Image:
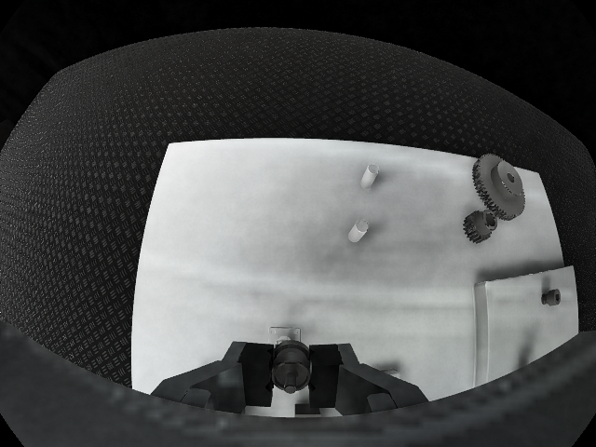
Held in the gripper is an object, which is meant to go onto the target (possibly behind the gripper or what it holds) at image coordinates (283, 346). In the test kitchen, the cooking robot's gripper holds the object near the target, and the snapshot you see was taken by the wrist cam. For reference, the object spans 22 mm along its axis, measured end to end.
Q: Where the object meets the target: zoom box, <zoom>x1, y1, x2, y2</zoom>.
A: <zoom>250, 320, 350, 420</zoom>
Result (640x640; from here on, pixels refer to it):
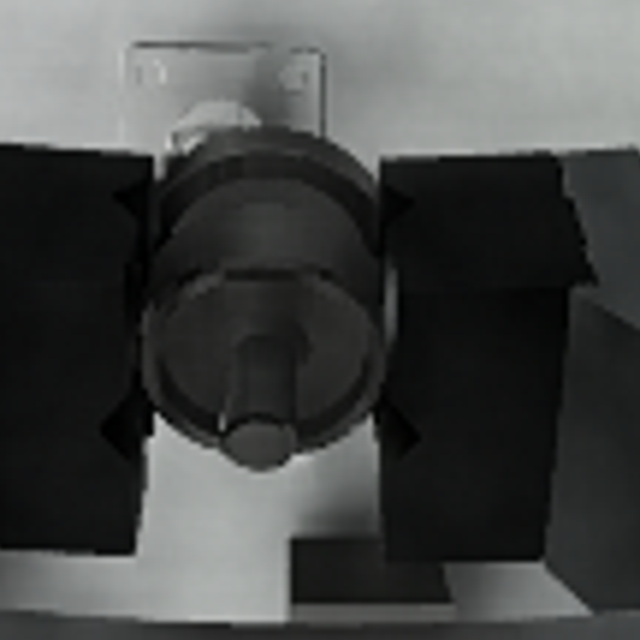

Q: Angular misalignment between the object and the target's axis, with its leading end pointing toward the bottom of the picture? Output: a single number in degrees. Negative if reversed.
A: -20

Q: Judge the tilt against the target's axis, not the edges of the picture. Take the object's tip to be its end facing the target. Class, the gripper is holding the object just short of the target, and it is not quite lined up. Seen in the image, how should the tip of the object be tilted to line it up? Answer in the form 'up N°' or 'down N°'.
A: down 20°

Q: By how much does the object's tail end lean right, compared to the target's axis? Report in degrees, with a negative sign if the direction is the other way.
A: -1
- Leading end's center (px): (268, 228)
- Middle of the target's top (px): (213, 170)
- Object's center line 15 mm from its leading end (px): (262, 365)
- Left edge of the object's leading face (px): (146, 224)
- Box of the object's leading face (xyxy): [146, 122, 390, 326]
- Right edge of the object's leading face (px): (390, 227)
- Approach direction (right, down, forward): [-0.02, 0.36, 0.93]
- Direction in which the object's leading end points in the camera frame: [0.00, 0.02, 1.00]
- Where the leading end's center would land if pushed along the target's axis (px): (270, 166)
